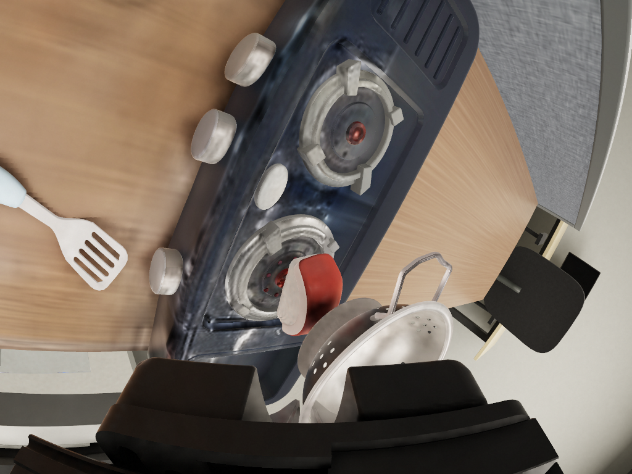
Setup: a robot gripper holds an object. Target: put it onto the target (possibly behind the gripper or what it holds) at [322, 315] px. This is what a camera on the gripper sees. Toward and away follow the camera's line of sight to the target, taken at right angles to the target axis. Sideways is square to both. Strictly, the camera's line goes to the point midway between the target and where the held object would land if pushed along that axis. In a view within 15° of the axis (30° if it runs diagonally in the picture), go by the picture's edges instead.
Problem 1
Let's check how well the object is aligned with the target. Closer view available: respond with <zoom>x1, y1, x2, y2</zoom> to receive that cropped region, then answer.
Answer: <zoom>270, 280, 410, 420</zoom>
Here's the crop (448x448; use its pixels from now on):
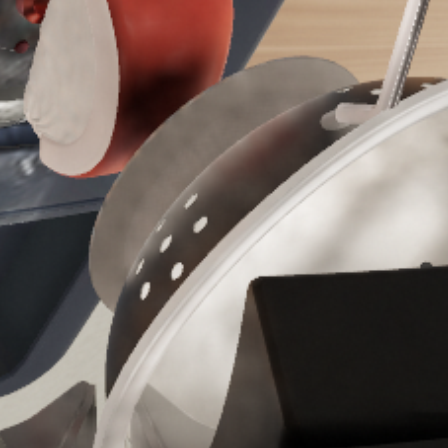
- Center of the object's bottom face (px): [236, 198]
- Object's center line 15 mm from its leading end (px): [286, 249]
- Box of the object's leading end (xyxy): [86, 54, 366, 322]
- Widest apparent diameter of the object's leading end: 336 px
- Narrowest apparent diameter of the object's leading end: 192 px
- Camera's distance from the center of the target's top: 19.2 cm
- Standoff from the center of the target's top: 21 mm
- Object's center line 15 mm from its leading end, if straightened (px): [292, 254]
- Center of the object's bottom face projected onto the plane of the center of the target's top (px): [166, 125]
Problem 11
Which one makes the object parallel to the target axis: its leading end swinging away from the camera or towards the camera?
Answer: Towards
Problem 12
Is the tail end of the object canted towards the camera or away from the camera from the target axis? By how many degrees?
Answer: 11° towards
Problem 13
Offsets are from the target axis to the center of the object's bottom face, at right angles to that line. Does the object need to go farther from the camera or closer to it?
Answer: Closer to the camera, by 4 mm.
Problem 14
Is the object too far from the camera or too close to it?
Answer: Too far from the camera, by 4 mm.
